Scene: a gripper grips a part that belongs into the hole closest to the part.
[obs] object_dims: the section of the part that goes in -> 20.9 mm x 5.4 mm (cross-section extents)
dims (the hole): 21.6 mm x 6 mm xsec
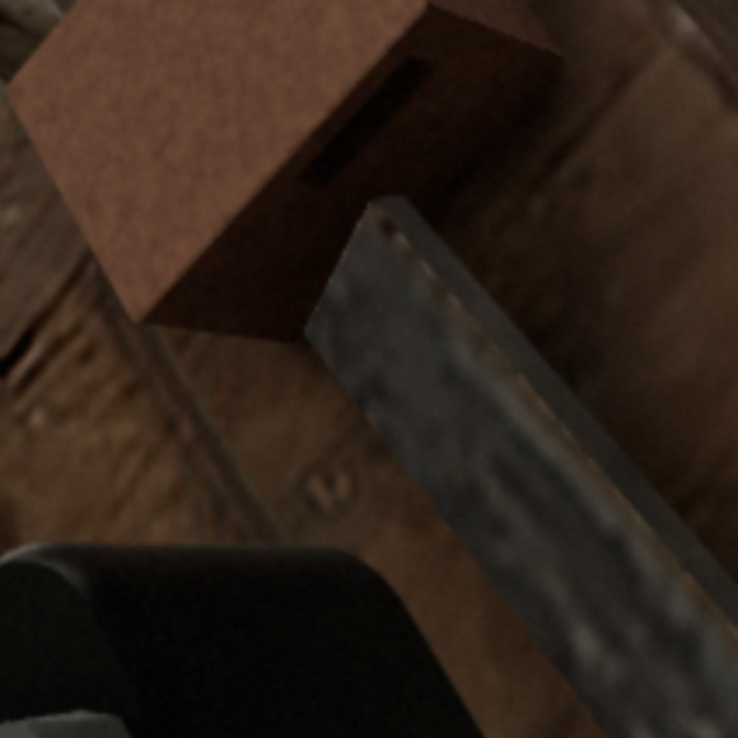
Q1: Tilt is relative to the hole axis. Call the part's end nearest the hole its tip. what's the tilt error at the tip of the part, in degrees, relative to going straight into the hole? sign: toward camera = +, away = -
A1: +2°
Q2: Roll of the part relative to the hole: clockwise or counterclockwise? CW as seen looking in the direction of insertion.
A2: counterclockwise
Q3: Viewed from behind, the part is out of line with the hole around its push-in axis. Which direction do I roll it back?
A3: Clockwise
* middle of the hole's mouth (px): x=366, y=123
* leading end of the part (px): x=349, y=258
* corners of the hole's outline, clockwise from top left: x=408, y=55, x=440, y=66, x=325, y=189, x=292, y=181
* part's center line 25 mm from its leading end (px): x=474, y=415
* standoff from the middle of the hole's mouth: 14.5 mm
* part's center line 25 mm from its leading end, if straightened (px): x=454, y=426
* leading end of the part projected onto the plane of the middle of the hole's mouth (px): x=292, y=168
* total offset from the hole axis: 10.1 mm
